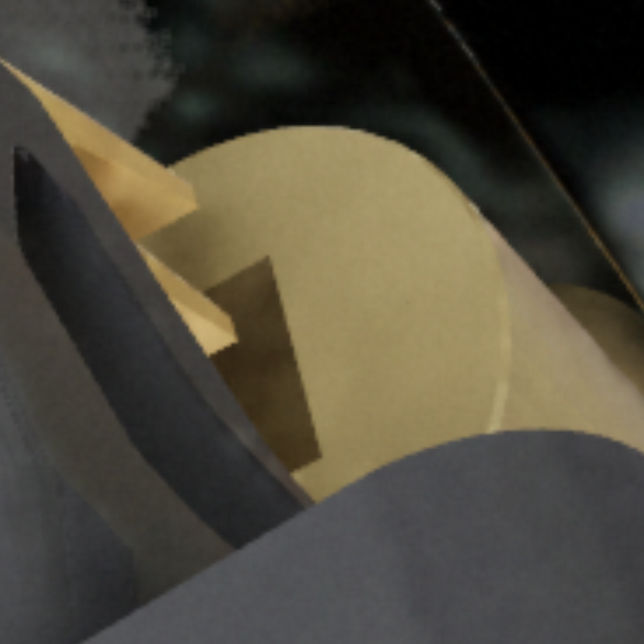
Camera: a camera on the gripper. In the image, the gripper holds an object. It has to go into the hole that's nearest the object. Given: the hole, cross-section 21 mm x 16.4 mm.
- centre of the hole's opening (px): x=212, y=396
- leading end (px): x=162, y=287
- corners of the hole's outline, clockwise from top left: x=115, y=341, x=269, y=254, x=322, y=458, x=149, y=549
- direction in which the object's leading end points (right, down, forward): [0.52, 0.46, 0.72]
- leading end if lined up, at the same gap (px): x=173, y=363
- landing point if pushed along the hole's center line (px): x=199, y=320
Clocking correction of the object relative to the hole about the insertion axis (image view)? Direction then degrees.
CCW 3 deg
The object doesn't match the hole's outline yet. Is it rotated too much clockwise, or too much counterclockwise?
It's rotated too much clockwise.
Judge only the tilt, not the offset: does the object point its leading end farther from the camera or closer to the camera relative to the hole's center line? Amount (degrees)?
12° farther
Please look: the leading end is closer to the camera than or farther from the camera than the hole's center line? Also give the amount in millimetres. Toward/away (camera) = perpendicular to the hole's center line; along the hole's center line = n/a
6.7 mm farther
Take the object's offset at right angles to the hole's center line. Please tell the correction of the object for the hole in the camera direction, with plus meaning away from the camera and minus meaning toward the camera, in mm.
-6.7 mm
